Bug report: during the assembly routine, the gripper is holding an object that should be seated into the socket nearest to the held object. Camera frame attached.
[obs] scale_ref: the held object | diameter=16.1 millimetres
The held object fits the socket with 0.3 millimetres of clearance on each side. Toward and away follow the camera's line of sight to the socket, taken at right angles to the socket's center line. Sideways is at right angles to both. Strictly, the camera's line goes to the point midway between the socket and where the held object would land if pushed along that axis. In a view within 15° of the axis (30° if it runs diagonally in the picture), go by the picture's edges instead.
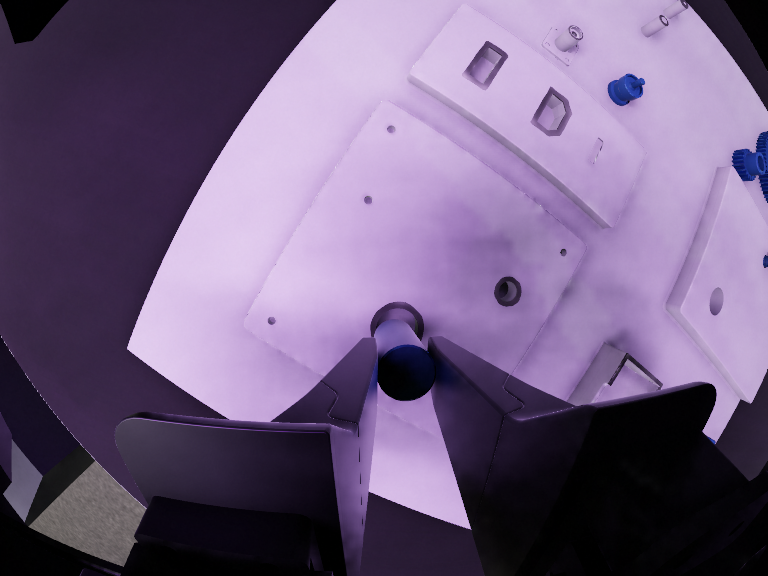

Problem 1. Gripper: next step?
Swing the object's rear end 5° farther from the camera, pivoting on its leading end. Shift the object 3 mm right and 2 mm closer to the camera. Then guide it straight in.
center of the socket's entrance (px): [397, 329]
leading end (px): [393, 338]
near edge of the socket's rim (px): [389, 309]
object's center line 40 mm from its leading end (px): [403, 364]
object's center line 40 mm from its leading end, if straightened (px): [407, 374]
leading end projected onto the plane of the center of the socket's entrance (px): [393, 337]
